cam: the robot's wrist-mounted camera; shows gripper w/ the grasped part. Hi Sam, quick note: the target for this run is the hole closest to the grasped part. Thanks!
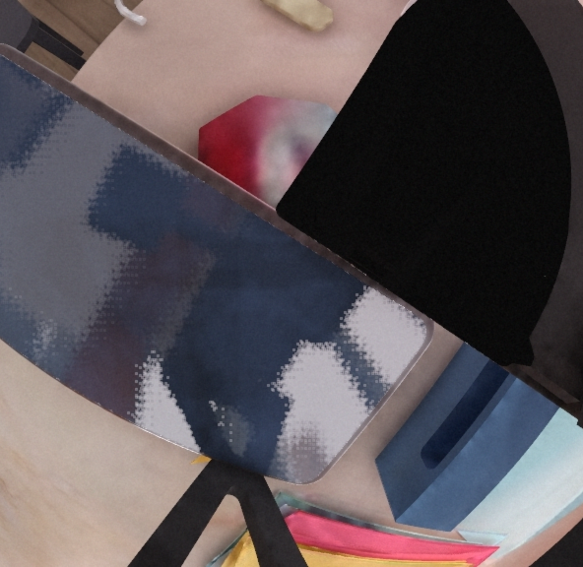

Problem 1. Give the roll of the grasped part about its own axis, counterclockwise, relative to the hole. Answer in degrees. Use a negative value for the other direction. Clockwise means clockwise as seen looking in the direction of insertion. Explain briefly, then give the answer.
Across its leading end, its midline runs from (317, 475) to (433, 328)
Matched to the hole, that would run from (317, 477) to (431, 327)
So it's rolled about 2° clockwise
Answer: -2
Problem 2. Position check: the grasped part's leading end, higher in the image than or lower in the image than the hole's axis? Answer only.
lower
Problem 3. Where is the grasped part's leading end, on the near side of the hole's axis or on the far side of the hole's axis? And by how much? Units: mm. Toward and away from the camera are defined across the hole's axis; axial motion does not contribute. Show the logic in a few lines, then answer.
Leading end at (370, 411), hole at (490, 378)
Gap along the axis ≈ 29.7 mm
Pushed straight in, it lands at (434, 438)
Its miss has a component of 22.2 px to the far side
Scale that way ≈ 1.76 px/mm
Offset = 22.2 / 1.76 = 12.6 mm
Answer: far side, 12.6 mm
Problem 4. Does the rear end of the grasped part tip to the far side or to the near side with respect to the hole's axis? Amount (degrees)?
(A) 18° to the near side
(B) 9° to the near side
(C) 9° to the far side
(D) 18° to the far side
B
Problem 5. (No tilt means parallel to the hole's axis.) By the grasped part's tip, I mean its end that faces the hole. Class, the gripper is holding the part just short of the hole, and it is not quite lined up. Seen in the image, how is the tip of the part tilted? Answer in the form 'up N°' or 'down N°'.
up 2°
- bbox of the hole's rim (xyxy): [418, 278, 563, 474]
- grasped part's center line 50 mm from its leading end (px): (230, 350)
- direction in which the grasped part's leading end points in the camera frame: [0.77, 0.49, 0.41]
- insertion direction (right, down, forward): [0.82, 0.51, 0.26]
